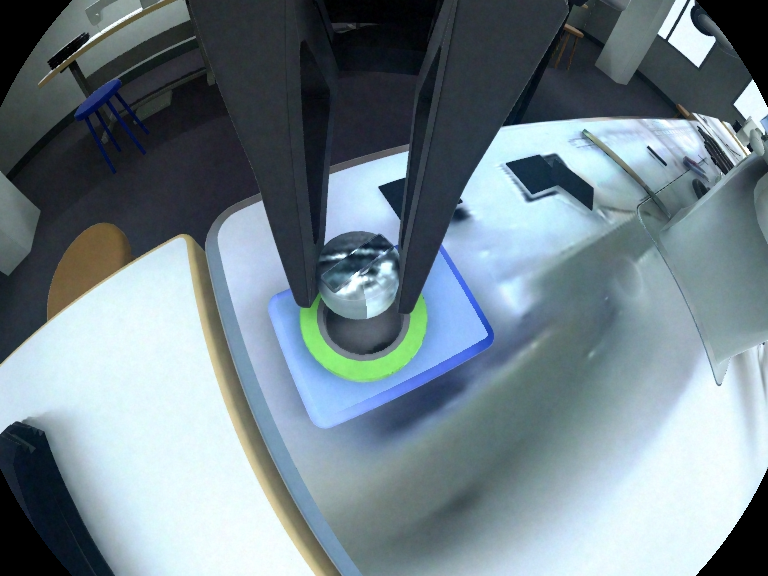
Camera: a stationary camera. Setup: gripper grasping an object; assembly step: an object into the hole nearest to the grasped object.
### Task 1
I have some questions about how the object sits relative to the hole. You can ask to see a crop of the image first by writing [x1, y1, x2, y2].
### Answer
[220, 180, 460, 420]
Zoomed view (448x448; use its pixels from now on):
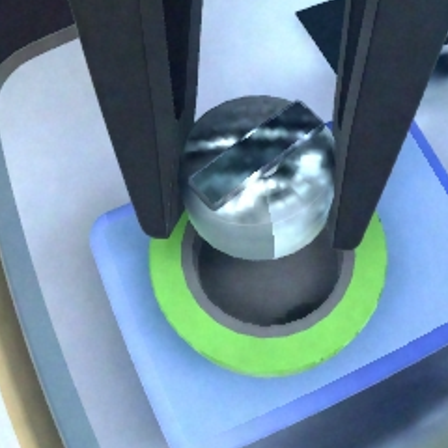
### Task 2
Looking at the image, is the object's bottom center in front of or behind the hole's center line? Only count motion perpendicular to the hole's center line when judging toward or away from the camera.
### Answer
Behind
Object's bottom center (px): [259, 190]
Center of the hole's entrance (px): [267, 250]
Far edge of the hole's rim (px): [265, 180]
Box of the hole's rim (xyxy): [192, 180, 344, 326]
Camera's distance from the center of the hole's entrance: 8.5 cm
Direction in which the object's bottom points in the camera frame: [-0.06, 0.42, 0.90]
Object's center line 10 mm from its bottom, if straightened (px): [258, 161]
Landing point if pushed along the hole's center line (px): [259, 202]
